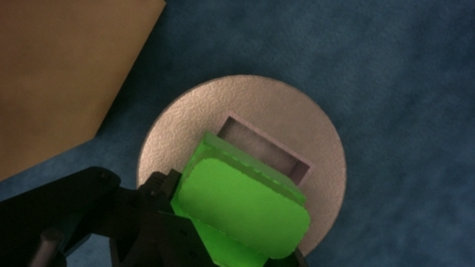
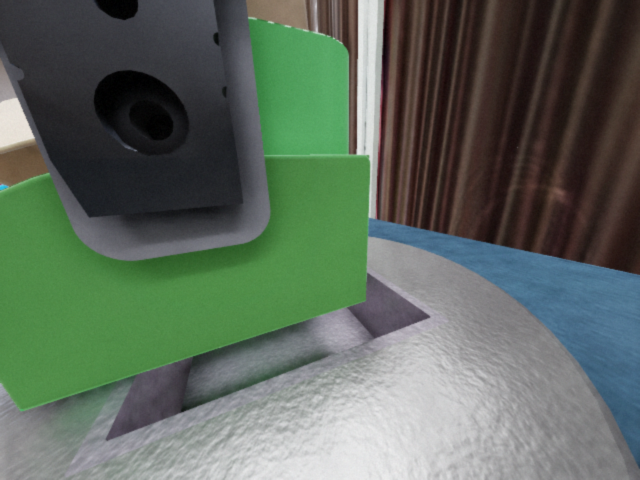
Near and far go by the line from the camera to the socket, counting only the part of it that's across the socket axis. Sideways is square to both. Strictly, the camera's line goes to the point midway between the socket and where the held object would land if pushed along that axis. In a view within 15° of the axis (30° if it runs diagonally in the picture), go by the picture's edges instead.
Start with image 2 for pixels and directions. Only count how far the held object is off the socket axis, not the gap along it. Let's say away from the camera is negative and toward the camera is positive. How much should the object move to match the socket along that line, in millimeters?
+6.8 mm

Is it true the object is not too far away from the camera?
No

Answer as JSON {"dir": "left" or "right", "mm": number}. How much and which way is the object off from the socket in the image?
{"dir": "left", "mm": 13.8}

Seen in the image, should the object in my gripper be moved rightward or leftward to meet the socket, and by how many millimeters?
Rightward, 13.8 mm

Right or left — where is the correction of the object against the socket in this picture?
Right

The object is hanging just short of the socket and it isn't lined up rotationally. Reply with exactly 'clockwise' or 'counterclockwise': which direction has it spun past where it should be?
counterclockwise
